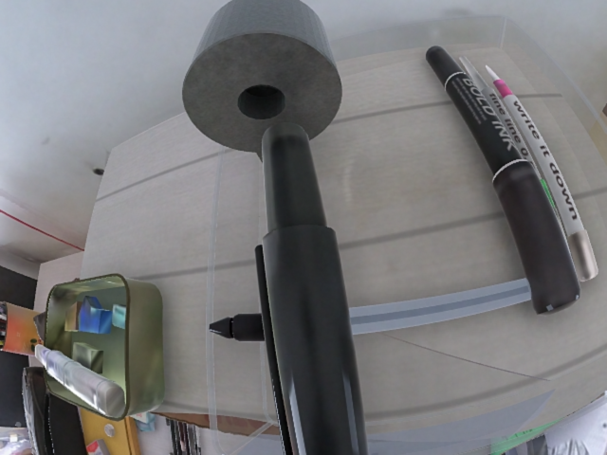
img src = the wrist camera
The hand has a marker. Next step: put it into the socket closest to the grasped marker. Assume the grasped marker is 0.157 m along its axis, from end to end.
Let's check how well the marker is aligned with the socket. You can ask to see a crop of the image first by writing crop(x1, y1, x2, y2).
crop(170, 70, 440, 340)
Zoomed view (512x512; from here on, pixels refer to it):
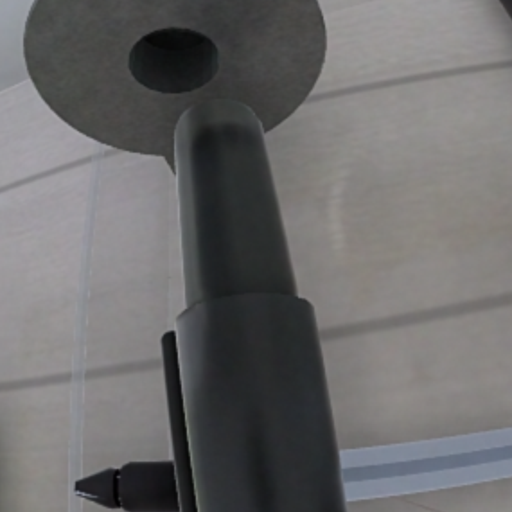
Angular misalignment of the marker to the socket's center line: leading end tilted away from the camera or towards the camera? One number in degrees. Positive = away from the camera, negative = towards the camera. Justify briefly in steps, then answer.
If it were straight, the marker would be seen about 46° from end-on
It's seen about 49° from end-on
Its back end leans 49 - 46 = 3° away from the camera, so its leading end points towards the camera
Answer: -3
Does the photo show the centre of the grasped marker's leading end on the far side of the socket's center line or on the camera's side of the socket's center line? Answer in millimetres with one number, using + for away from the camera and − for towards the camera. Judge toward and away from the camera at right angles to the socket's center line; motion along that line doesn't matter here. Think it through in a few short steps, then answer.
Leading end at x=215, y=118, socket at x=174, y=62
Gap along the axis ≈ 9.6 mm
Pushed straight in, it lands at x=214, y=77
Its miss has a component of 15.6 px away from the camera
Scale that way ≈ 4.63 px/mm
Offset = 15.6 / 4.63 = 3.4 mm
Answer: 3.4
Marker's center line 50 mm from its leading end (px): x=265, y=465
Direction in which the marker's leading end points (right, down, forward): [-0.14, -0.92, 0.36]
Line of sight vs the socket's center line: 40°
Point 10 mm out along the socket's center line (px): x=172, y=105
